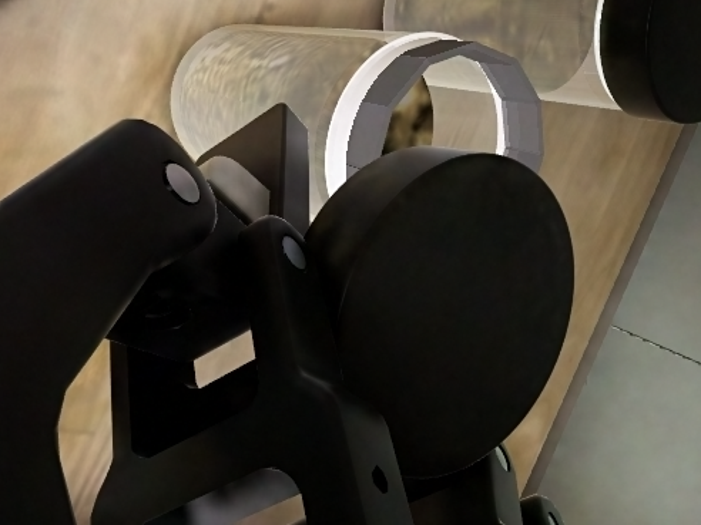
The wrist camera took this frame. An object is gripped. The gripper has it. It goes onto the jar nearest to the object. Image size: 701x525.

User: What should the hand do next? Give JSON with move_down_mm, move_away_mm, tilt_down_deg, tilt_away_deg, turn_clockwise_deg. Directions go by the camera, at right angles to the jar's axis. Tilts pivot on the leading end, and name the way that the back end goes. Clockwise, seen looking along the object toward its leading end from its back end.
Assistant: {"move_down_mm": -25.9, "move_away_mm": 14.1, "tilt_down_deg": 5, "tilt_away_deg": -1, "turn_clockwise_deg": 0}
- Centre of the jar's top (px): (466, 163)
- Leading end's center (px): (414, 299)
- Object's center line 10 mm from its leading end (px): (456, 316)
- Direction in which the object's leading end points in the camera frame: [-0.59, -0.20, 0.78]
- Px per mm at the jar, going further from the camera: 3.8
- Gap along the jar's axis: 0.015 m
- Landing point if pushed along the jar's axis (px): (362, 271)
